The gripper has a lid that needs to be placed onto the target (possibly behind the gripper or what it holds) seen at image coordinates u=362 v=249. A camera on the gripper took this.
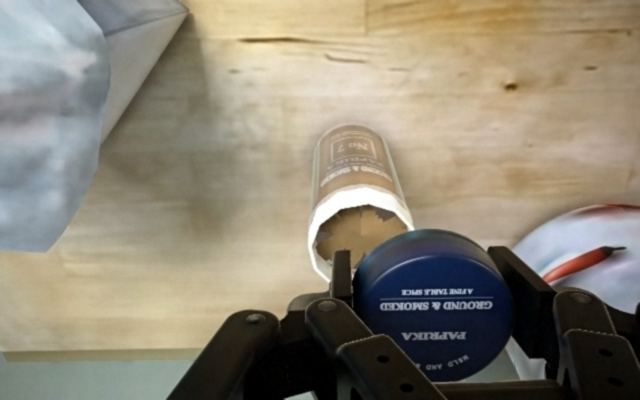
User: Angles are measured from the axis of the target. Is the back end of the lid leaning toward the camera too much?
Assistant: Yes
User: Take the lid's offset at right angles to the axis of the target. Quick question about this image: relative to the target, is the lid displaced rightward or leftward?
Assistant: It's displaced rightward.
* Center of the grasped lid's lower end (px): (424, 296)
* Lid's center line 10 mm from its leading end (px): (430, 313)
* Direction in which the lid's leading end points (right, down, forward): [0.02, -0.37, 0.93]
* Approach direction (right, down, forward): [0.00, -0.45, 0.89]
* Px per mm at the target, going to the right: 2.4
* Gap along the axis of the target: 35 mm
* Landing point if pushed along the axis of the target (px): (407, 241)
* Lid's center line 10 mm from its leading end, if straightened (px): (430, 315)
